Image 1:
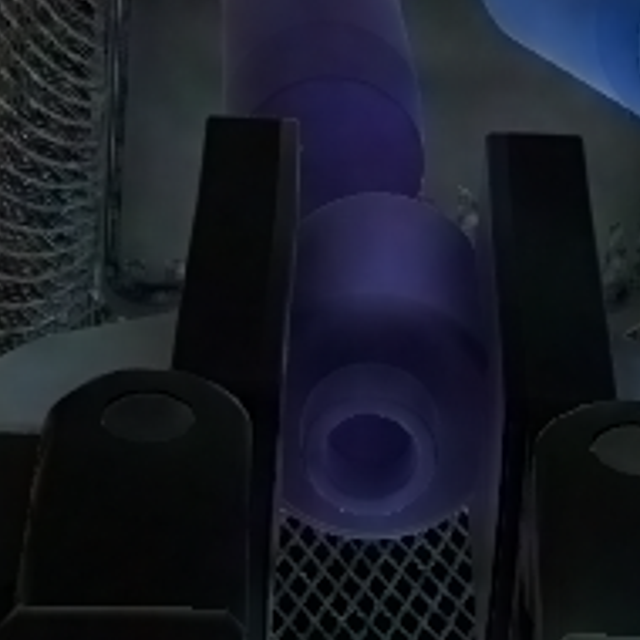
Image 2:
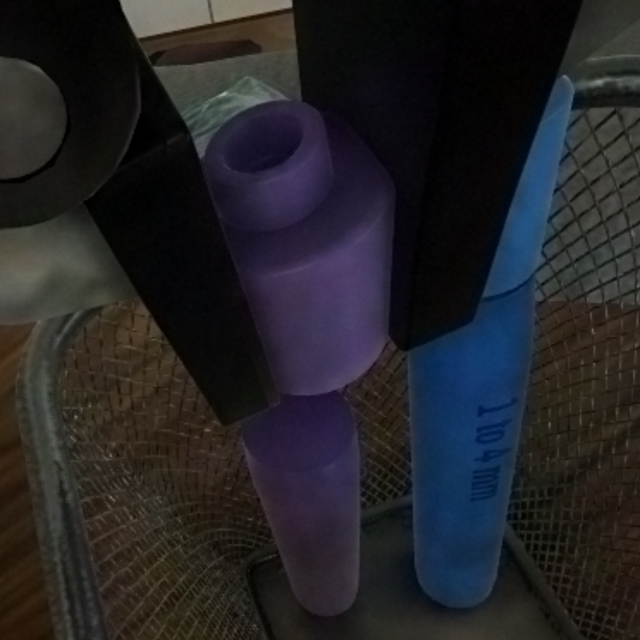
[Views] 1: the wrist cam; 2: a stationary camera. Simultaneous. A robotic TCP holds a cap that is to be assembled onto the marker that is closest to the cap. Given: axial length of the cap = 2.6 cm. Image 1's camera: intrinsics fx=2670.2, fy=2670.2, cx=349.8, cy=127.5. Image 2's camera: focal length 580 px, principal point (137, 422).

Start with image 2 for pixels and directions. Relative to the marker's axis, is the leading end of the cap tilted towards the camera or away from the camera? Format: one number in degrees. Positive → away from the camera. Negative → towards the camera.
+3
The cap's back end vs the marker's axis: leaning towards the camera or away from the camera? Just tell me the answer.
towards
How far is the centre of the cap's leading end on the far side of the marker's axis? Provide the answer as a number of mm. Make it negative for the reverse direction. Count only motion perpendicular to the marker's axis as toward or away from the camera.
-1
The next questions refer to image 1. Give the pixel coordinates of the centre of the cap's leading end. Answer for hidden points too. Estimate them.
(378, 287)
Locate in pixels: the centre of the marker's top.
(328, 168)
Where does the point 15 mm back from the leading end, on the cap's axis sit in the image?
(374, 379)
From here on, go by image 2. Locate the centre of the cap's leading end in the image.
(309, 335)
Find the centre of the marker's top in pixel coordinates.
(296, 423)
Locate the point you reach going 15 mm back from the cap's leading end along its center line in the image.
(287, 241)
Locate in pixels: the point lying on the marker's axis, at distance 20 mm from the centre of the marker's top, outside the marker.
(284, 336)
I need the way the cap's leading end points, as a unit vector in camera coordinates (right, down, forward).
[0.37, 0.43, 0.82]
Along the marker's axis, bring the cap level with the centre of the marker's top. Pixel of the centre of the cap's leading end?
(316, 425)
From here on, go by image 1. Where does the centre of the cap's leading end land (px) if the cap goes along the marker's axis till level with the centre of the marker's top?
(356, 185)
